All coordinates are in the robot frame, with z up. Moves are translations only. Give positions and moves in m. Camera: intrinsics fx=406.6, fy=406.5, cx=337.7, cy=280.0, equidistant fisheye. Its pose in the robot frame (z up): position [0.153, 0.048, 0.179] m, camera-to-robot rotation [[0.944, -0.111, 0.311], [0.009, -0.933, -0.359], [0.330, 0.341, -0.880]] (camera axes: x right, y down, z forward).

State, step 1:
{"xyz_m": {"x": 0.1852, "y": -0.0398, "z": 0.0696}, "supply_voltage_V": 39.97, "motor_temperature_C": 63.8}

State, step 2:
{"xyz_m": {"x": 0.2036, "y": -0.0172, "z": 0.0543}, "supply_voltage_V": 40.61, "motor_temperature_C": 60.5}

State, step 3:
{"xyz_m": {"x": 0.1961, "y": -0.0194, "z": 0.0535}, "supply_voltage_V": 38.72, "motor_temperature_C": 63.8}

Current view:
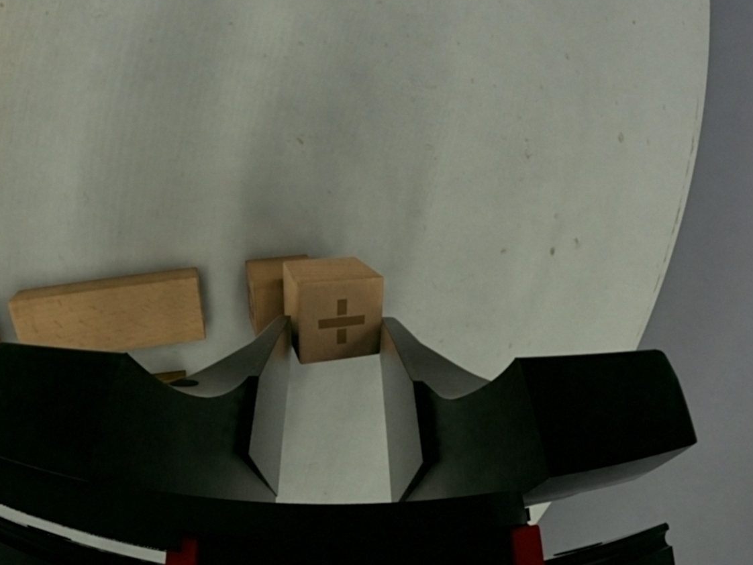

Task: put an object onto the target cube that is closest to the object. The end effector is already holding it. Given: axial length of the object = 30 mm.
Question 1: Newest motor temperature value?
63.8 C
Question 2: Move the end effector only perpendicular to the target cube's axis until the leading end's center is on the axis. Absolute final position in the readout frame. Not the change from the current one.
{"x": 0.1848, "y": -0.0273, "z": 0.0535}
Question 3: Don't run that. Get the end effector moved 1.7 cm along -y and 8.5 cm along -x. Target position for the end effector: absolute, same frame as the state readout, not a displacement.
{"x": 0.1111, "y": -0.0364, "z": 0.0535}
